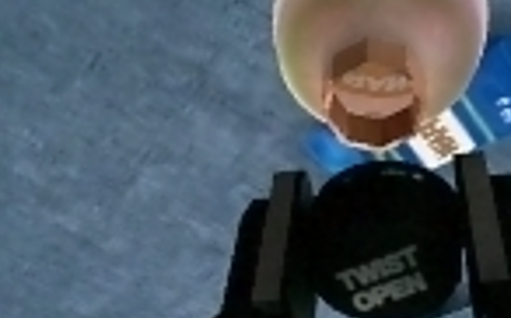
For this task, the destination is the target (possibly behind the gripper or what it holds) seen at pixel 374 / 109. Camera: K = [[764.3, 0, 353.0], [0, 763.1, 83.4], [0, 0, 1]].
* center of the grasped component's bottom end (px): [386, 217]
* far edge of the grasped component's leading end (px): [386, 269]
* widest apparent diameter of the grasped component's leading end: 151 px
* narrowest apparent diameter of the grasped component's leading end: 109 px
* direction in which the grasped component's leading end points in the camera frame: [0.03, -0.56, 0.82]
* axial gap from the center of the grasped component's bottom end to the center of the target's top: 35 mm
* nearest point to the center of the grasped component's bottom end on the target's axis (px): [374, 196]
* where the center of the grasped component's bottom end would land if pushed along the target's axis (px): [385, 127]
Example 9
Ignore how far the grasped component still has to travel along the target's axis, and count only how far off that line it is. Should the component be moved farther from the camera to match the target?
No
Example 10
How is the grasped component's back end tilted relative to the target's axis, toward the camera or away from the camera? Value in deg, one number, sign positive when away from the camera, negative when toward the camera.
3.9
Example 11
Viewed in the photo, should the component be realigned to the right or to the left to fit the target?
Left
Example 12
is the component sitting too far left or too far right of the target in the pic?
too far right
